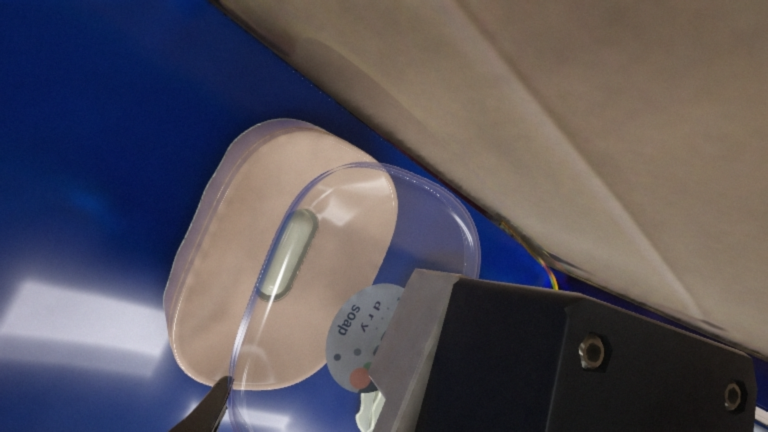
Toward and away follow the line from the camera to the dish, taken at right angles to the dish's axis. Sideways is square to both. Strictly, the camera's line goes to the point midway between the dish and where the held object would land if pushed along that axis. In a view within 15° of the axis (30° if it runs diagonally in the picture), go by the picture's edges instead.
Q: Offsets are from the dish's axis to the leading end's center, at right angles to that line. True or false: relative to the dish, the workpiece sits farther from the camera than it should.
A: True

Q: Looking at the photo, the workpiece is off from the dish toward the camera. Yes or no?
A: No

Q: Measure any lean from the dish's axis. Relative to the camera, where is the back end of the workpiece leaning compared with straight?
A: Toward the camera

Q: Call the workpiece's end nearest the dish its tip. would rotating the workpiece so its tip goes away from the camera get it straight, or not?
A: no

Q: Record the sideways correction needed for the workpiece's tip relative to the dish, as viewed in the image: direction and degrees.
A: Left, 3°

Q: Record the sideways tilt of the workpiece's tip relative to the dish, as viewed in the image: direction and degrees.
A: Right, 3°

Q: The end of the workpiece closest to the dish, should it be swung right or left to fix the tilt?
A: It should be swung left.

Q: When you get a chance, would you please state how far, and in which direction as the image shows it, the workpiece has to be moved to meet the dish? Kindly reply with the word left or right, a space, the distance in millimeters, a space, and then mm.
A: left 8.8 mm

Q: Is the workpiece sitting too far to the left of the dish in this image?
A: No
